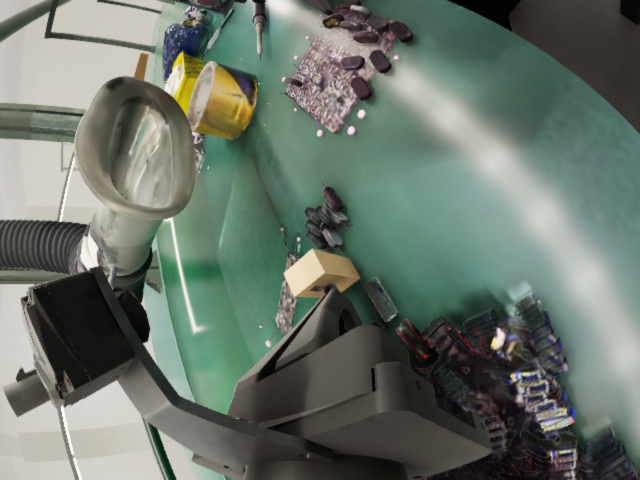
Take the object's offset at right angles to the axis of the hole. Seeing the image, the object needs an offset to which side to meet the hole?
The left
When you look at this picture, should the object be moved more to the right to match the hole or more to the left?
left
